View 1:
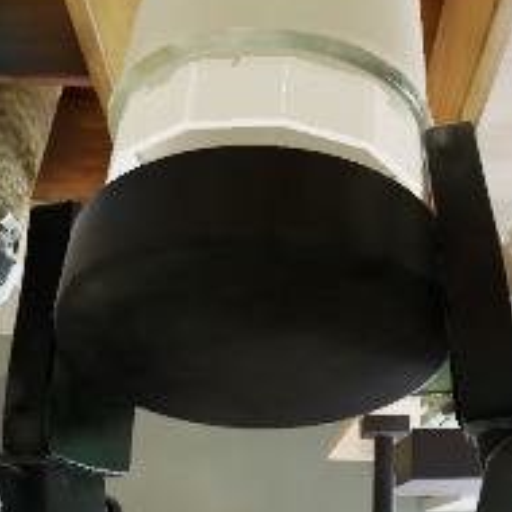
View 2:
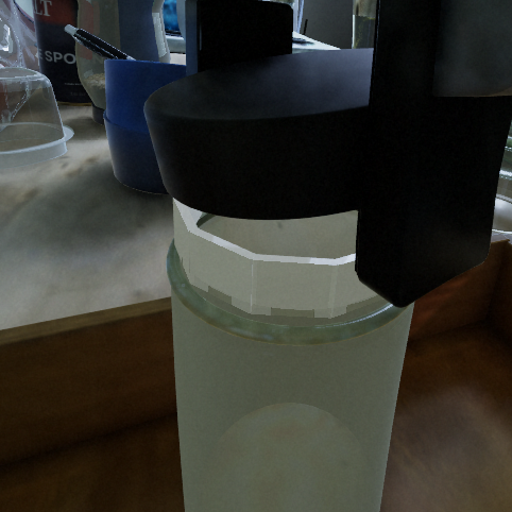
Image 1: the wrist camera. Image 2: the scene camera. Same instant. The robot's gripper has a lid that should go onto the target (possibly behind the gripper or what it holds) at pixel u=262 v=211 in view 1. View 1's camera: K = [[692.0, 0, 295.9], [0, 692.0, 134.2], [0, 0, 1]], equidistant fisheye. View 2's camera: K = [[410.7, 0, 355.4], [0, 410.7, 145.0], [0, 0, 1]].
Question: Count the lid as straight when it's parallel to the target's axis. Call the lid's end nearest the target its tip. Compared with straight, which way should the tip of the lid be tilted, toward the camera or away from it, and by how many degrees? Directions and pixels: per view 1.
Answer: Toward the camera, 12°
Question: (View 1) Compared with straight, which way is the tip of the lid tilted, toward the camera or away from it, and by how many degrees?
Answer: Away from the camera, 12°
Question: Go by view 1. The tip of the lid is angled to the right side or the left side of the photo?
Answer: It is angled to the left side.
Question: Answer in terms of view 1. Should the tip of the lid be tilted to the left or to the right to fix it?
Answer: The tip should be tilted to the right.
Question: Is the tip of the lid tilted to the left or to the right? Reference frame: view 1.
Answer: The tip is tilted to the left.
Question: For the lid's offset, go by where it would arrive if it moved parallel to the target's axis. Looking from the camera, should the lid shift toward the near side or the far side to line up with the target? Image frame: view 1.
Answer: Near side
